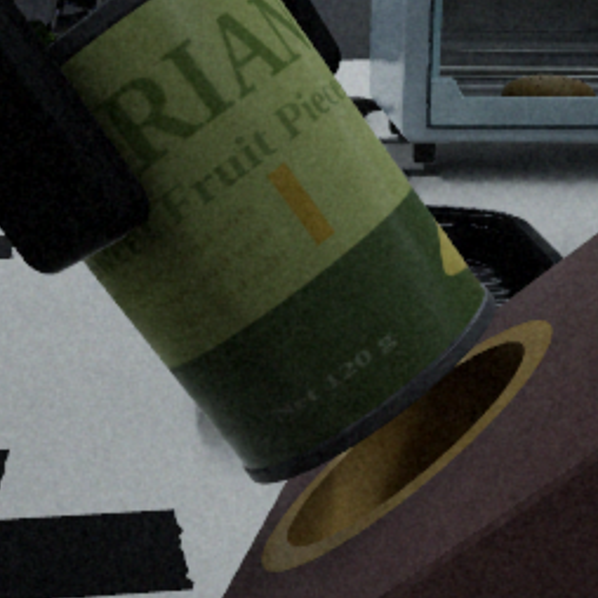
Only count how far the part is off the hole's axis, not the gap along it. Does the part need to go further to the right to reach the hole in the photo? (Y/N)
N
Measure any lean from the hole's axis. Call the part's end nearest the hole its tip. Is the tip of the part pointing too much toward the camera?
No
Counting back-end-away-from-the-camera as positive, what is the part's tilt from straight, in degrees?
-4 degrees
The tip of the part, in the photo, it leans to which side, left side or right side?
left
